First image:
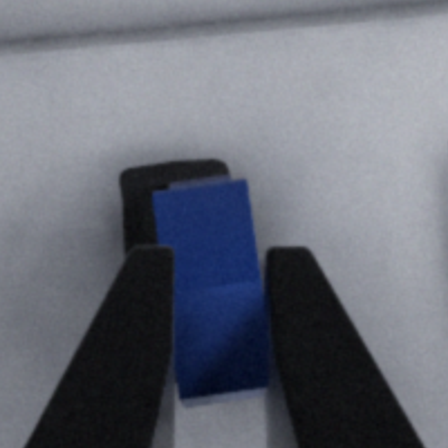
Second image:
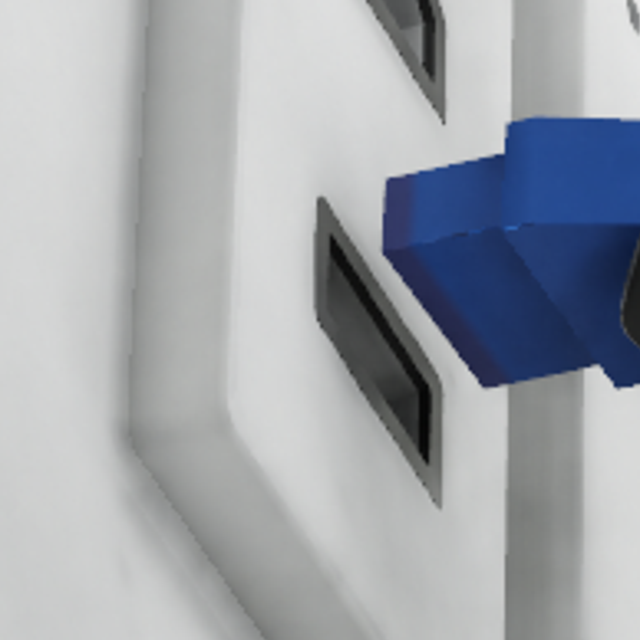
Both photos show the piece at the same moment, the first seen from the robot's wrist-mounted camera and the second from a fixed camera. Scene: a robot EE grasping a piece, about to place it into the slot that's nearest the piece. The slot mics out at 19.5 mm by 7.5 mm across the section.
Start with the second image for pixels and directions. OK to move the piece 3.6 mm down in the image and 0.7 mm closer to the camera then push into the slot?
No. Tilt the piece's back end 3 degrees farther from the camera, pivoting on its leading end. Turn it 4 degrees clockwise, as seen from its back end. Then make that move, and guide it straight in.
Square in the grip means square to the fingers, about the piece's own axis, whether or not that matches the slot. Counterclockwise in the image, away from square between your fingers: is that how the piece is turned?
Yes
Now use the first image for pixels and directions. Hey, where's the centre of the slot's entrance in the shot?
[182, 271]
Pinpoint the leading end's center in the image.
[213, 264]
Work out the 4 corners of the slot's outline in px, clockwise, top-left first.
[139, 186], [209, 179], [224, 356], [155, 363]
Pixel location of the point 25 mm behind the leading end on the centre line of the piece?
[219, 334]
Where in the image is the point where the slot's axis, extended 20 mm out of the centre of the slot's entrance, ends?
[194, 329]
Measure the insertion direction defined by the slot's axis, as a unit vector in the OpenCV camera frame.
[-0.06, -0.06, 1.00]
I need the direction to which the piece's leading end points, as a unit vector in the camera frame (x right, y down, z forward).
[0.00, -0.04, 1.00]
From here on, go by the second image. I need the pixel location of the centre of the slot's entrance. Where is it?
[379, 350]
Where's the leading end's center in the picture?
[434, 285]
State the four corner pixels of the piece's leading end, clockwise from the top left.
[384, 177], [487, 317], [484, 391], [380, 252]
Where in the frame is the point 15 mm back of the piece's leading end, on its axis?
[630, 243]
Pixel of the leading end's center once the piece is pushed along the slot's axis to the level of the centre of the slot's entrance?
[370, 301]
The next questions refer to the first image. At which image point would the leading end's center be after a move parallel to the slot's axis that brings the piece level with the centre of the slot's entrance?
[209, 251]
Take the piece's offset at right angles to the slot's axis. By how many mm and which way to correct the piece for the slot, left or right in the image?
3.4 mm left
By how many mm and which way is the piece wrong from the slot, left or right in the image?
3.4 mm right
